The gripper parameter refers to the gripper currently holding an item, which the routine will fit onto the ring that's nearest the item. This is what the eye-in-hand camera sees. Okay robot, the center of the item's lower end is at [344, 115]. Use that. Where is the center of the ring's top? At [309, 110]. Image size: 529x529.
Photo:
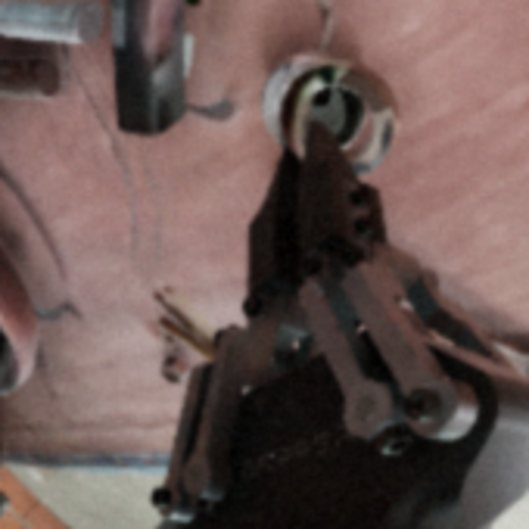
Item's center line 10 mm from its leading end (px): [335, 123]
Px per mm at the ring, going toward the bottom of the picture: 2.7
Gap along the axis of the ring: 5.5 mm
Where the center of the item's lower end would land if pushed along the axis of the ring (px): [348, 109]
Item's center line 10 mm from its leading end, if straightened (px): [335, 126]

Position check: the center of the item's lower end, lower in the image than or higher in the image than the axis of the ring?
Higher

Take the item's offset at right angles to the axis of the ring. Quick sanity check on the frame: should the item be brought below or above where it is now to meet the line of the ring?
Below

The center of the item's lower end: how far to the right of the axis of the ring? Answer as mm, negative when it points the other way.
14.0

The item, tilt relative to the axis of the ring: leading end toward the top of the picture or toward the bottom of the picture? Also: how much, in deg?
5 degrees down
